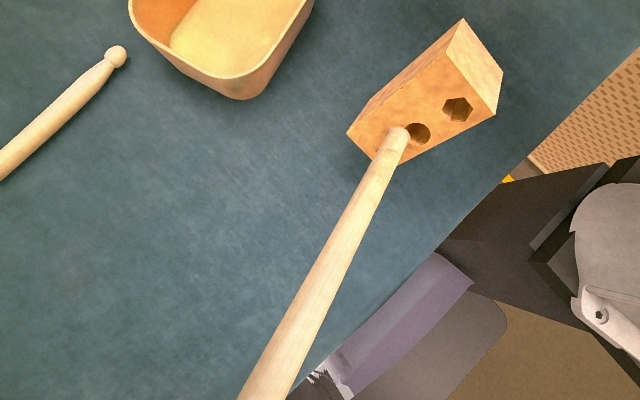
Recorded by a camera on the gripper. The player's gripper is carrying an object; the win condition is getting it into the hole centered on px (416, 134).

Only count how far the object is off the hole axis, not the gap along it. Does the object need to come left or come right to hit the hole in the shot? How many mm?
Right, 10.5 mm
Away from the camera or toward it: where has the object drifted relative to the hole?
Away from it
